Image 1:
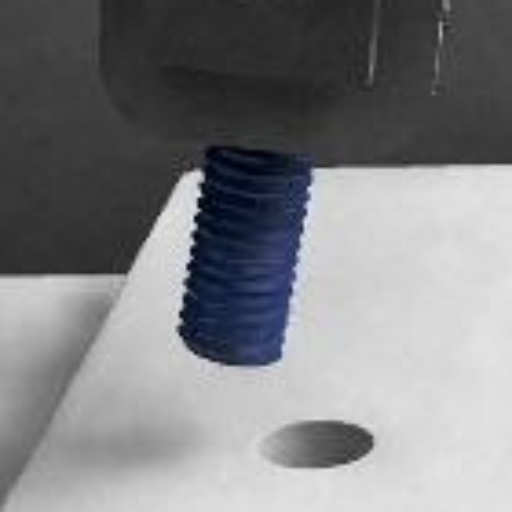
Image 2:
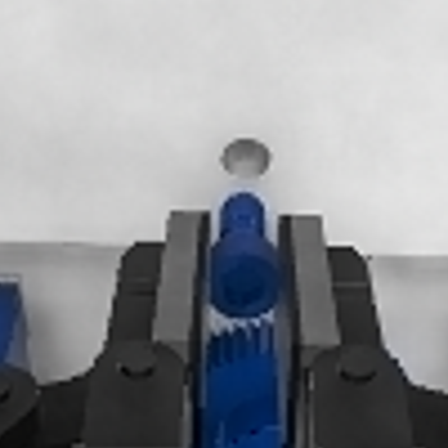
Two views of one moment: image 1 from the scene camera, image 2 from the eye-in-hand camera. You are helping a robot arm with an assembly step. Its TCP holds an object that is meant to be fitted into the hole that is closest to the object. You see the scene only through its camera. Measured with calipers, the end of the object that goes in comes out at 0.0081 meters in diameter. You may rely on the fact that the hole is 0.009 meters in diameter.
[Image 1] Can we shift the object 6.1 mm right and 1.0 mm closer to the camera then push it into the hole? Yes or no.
No. Swing the object's back end 12° left and 3° farther from the camera, pivoting on its leading end. Then make that move, and slide it straight in.
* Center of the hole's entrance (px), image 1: (314, 442)
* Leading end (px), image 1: (229, 345)
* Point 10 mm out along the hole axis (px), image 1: (307, 322)
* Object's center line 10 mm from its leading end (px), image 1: (249, 222)
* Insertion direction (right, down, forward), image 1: [0.03, 0.90, 0.43]
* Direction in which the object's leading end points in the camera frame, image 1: [-0.19, 0.88, 0.44]
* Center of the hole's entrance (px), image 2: (246, 159)
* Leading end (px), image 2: (243, 212)
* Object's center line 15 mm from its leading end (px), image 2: (243, 250)
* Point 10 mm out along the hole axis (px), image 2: (244, 191)
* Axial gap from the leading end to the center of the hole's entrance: 8.2 mm
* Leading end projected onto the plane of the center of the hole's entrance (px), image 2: (244, 185)
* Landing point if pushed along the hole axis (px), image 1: (236, 442)

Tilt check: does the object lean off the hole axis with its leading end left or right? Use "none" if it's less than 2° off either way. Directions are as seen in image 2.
none

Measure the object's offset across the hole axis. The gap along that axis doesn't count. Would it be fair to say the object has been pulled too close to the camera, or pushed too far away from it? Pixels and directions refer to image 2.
pushed
